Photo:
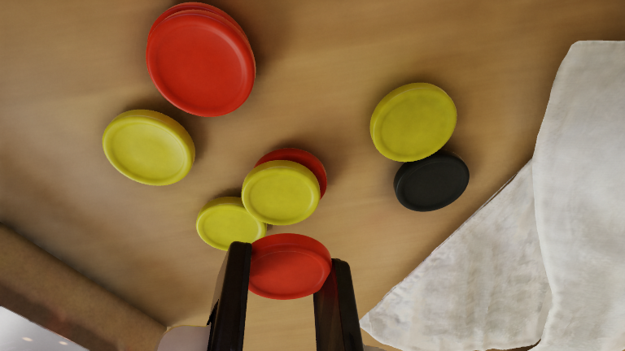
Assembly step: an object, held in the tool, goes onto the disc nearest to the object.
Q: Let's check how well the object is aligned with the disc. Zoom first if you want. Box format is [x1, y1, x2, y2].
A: [170, 131, 390, 351]
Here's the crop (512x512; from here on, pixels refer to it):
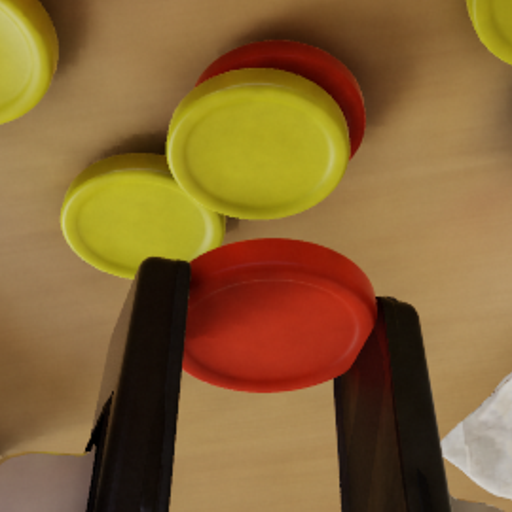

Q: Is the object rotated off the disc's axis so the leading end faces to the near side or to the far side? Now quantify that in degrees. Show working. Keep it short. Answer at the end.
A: If it were straight, the object would be seen about 53° from end-on
It's seen about 54° from end-on
Its tail end leans 54 - 53 = 1° to the far side, so its leading end points to the near side
Answer: Near side, 1°

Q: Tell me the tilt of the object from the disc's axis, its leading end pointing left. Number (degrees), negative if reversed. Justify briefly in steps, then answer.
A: Leading end at (269, 304)
10 mm back along its center line: (270, 364)
If it were straight, that would be at (269, 363)
The difference has a component of 0.4 px right
At about 7.17 px/mm, that's 0.4 / 7.17 = 0.1 mm
Its tail end leans asin(0.1 / 10) = 1° that way, so its leading end points left
Answer: 1

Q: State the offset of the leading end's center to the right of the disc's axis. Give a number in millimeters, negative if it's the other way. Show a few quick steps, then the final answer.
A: Leading end at (269, 304), disc at (258, 159)
Gap along the axis ≈ 26.7 mm
Pushed straight on, it lands at (270, 181)
Its miss has a component of 11.5 px right
Scale that way ≈ 5.73 px/mm
Offset = 11.5 / 5.73 = 2.0 mm
Answer: 2.0

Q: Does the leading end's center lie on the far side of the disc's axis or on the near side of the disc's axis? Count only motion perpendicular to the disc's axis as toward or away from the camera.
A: Far side

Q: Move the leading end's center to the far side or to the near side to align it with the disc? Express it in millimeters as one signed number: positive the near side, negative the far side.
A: 5.4
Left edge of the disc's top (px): (164, 158)
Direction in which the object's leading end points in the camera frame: [-0.07, -0.63, 0.77]
